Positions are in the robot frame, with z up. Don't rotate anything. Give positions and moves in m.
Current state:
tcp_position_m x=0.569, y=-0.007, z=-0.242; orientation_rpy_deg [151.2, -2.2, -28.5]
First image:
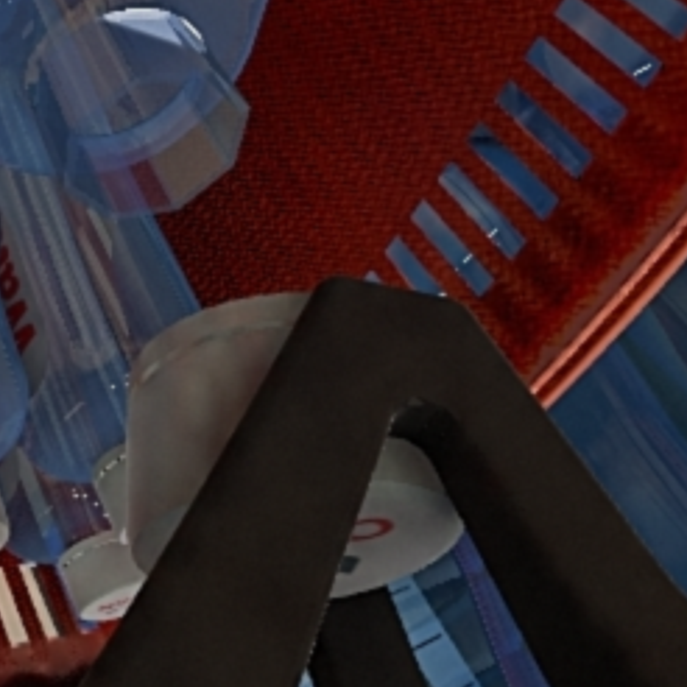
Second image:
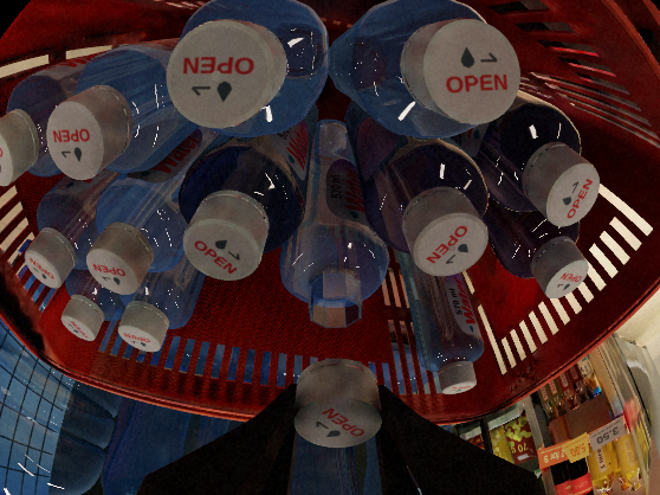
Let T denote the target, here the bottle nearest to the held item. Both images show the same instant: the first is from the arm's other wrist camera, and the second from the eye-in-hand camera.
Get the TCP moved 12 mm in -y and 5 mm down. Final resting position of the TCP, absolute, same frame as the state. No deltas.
x=0.569, y=-0.019, z=-0.247

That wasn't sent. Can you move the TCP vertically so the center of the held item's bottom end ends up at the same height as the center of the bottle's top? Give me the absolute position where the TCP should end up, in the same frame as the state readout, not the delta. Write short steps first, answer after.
Now at x=0.569, y=-0.007, z=-0.242
Move by x=0.000, y=0.000, z=-0.037
x: 0.569 + 0.000 = 0.569
y: -0.007 + 0.000 = -0.007
z: -0.242 - 0.037 = -0.279
Answer: x=0.569, y=-0.007, z=-0.279
